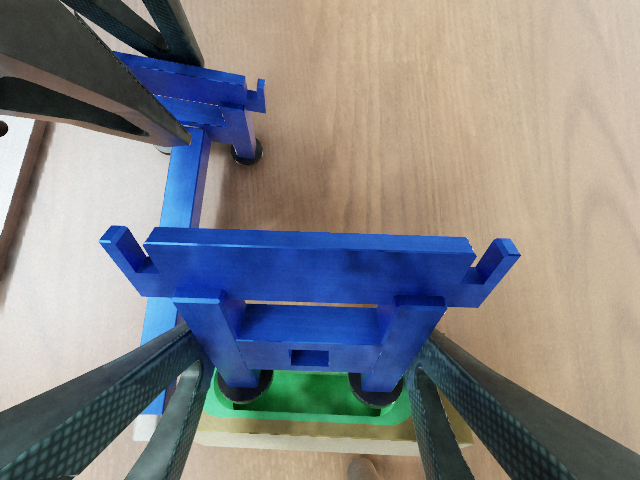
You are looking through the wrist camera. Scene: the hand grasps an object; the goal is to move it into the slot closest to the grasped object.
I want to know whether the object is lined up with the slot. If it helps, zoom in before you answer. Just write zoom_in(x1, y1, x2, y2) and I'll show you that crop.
zoom_in(150, 150, 480, 480)
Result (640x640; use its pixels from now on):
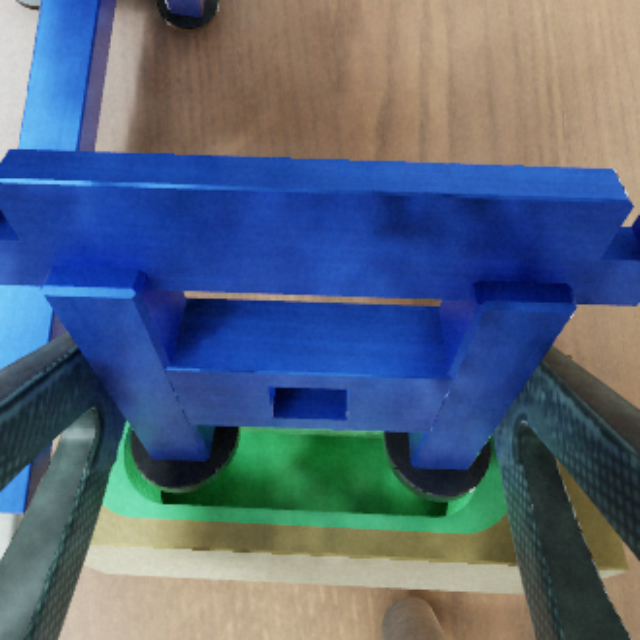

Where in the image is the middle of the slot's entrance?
(303, 443)

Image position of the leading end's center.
(311, 438)

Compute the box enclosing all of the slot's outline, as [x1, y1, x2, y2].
[125, 380, 480, 516]

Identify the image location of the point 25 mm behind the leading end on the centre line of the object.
(311, 390)

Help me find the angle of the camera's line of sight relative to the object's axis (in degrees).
18 degrees

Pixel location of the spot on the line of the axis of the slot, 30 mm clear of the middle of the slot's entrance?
(300, 393)

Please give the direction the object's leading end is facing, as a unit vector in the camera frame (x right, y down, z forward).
[-0.02, 0.70, 0.71]

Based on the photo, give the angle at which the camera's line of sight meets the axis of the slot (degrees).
15 degrees

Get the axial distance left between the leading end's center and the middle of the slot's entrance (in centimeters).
0.4 cm

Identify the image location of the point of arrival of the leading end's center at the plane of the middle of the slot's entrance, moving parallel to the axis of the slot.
(311, 444)

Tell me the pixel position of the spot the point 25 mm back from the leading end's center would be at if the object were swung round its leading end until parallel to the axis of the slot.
(311, 396)

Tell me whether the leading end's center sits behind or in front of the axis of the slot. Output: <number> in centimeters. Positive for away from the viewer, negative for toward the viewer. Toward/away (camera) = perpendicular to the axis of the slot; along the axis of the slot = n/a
0.0

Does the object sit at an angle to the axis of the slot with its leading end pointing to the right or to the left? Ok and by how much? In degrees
0 degrees

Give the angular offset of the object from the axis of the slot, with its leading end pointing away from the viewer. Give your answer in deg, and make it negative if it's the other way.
-3

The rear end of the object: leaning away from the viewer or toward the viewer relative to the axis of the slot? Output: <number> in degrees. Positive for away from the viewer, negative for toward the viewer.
3

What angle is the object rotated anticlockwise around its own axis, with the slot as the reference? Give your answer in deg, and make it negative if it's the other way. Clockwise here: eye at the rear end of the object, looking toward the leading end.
1

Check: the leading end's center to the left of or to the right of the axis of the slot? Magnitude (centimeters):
right, 0.2 cm

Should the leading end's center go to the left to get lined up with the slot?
yes
